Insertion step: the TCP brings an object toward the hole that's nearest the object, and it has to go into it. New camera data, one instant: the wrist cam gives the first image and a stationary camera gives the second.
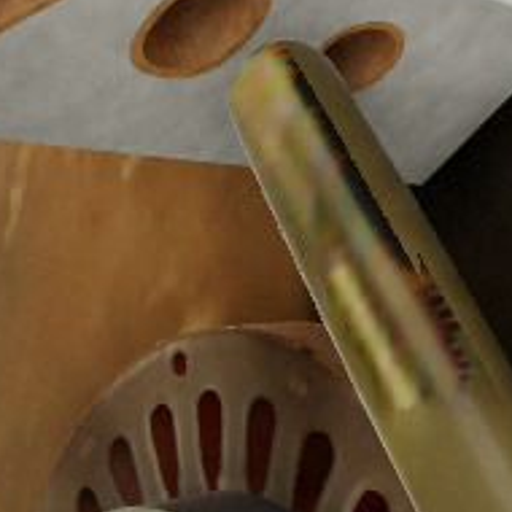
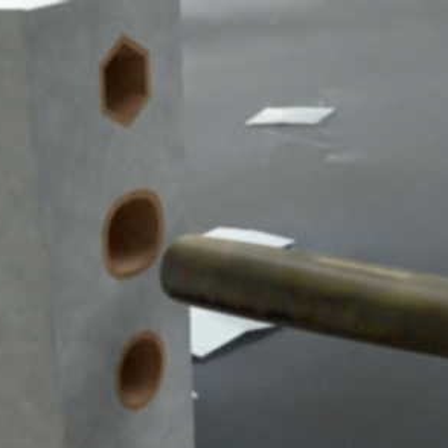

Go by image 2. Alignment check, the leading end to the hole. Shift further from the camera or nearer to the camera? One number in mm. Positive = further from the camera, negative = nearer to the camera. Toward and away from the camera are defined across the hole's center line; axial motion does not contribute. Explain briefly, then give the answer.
Image 2: leading end at (173, 266), hole at (133, 234)
Image 1: leading end at (268, 64), hole at (201, 27)
Let g be the gap along the axis, d the offset away from image 2's camera, and s the offset downward in image 2
s ≈ 4.1 mm
In image 2 it looks 7.5 mm out along the axis: 0.8 g + 0.6 d - 0.01 s = 7.5
In image 1 it looks 4.9 mm across the axis (right is positive): 0.95 d + 0.3 s = 4.9
Solving: g = 6.5 mm, d = 3.9 mm
Final answer: -3.9
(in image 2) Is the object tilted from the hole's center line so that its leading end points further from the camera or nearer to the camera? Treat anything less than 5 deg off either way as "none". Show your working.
If it were straight, the object would be seen about 55° from end-on
It's seen about 56° from end-on
Its tail end leans 56 - 55 = 1° further from the camera, so its leading end points nearer to the camera
Final answer: none
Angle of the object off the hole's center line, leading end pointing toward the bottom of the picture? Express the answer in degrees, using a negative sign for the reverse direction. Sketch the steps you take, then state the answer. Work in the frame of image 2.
Leading end at (173, 266)
30 mm back along its center line: (333, 296)
If it were straight, that would be at (332, 293)
The difference has a component of 2.8 px toward the bottom of the picture
At about 6.65 px/mm, that's 2.8 / 6.65 = 0.4 mm
Its tail end leans asin(0.4 / 30) = 1° that way, so its leading end points toward the top of the picture
Final answer: -1
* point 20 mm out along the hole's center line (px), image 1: (266, 168)
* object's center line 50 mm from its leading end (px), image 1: (487, 484)
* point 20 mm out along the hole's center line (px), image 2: (233, 250)
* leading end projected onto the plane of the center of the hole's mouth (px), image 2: (142, 260)
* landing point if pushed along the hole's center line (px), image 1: (247, 22)
